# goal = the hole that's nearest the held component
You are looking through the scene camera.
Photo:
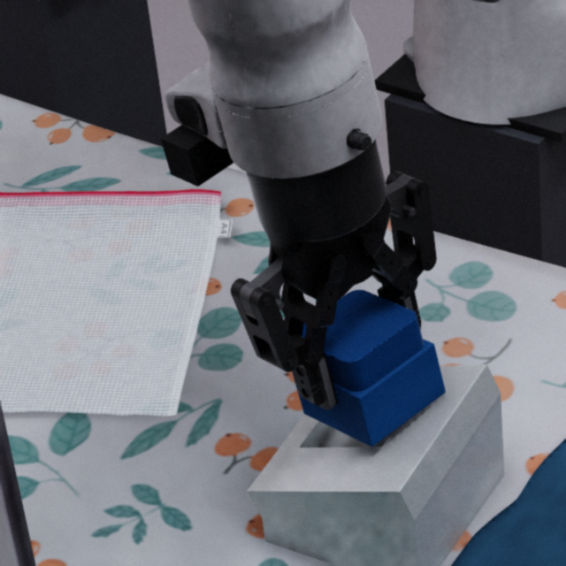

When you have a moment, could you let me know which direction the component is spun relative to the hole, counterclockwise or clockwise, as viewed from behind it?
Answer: Clockwise
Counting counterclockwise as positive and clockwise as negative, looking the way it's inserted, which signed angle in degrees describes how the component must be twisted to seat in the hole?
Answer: 18°
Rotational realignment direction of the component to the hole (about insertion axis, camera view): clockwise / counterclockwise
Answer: counterclockwise
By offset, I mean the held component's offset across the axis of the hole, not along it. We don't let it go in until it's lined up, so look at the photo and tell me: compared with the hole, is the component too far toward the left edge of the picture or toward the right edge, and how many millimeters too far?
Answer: Toward the right edge, 8.3 mm
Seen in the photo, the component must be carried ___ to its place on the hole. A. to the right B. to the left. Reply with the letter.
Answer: B
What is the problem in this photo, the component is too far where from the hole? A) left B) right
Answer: B
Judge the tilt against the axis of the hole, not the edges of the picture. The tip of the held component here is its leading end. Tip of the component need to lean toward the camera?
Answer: Yes
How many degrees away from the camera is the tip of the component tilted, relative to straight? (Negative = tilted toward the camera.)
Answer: 6°
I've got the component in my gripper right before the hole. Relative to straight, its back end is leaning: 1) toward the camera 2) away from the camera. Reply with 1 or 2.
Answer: 1
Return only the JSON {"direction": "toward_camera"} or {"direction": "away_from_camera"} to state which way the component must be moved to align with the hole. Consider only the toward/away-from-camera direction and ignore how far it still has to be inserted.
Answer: {"direction": "away_from_camera"}
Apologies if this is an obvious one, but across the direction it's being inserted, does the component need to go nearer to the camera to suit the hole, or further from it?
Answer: further
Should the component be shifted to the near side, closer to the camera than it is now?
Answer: No
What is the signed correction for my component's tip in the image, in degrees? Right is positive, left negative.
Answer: 10°
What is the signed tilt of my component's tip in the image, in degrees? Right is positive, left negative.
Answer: -10°
